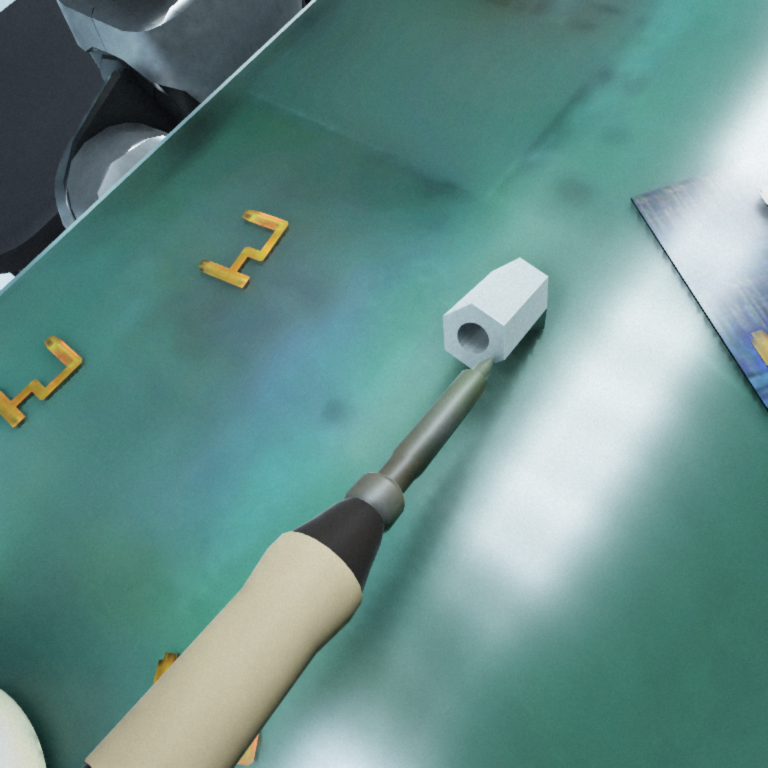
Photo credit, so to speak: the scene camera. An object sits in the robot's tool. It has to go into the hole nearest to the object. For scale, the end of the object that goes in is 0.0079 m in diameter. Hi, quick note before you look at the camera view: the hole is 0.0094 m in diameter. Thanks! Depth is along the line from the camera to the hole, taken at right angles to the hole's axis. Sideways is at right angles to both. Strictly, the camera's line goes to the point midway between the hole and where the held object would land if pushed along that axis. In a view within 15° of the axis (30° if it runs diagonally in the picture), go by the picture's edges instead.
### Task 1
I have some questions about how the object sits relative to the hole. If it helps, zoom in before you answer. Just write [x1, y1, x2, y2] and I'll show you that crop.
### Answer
[430, 310, 560, 440]
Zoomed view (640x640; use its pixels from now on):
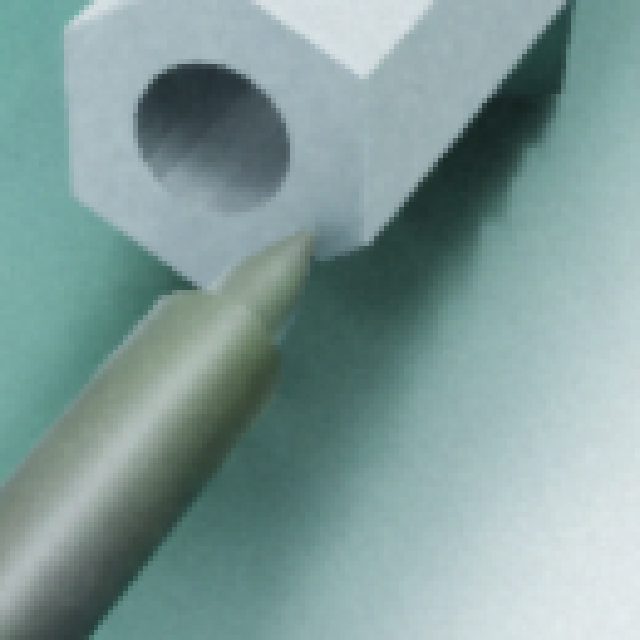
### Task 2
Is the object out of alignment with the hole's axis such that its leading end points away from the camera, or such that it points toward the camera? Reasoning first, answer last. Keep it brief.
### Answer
If it were straight, the object would be seen about 36° from end-on
It's seen about 41° from end-on
Its tail end leans 41 - 36 = 5° away from the camera, so its leading end points toward the camera
Answer: toward
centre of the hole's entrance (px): (211, 139)
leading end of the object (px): (306, 238)
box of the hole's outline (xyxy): [134, 61, 290, 215]
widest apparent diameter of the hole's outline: 167 px
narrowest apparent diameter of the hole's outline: 137 px
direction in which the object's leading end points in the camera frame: [0.53, -0.54, 0.65]
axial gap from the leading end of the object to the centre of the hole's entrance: 2.6 mm
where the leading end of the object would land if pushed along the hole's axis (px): (324, 217)
